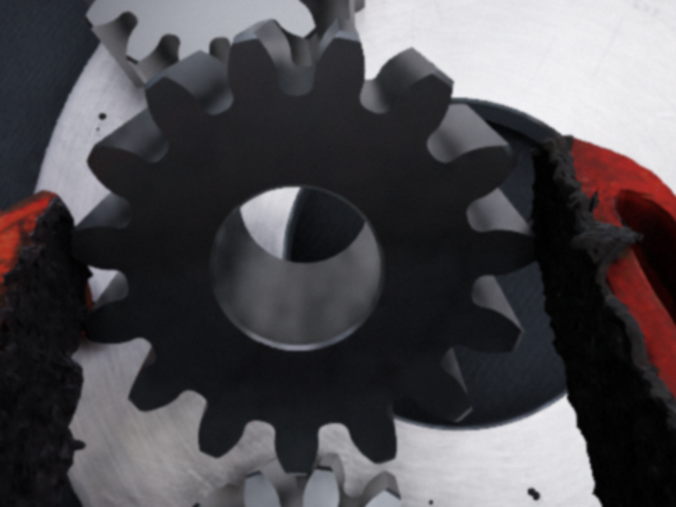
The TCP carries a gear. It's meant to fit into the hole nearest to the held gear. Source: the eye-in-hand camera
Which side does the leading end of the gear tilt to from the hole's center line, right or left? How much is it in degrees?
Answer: Left, 1.8 degrees
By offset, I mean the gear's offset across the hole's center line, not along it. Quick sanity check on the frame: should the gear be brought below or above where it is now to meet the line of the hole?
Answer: Below
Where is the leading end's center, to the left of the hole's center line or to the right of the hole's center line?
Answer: Left
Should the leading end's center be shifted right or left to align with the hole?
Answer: Right
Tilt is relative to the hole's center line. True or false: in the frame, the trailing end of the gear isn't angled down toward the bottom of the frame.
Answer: False
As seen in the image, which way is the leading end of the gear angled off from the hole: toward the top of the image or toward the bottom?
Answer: top
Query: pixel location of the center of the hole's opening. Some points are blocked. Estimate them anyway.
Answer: (449, 258)
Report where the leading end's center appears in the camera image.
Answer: (304, 201)
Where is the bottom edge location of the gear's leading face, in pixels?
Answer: (309, 366)
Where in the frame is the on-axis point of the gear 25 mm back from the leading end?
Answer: (296, 268)
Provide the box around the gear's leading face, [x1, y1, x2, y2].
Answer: [129, 18, 489, 365]
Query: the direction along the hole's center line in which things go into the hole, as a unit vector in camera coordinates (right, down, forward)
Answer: [0.15, 0.18, 0.97]
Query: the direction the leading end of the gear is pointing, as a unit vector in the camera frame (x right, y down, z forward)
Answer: [0.11, -0.28, 0.95]
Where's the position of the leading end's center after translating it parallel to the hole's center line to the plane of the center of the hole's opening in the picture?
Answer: (320, 248)
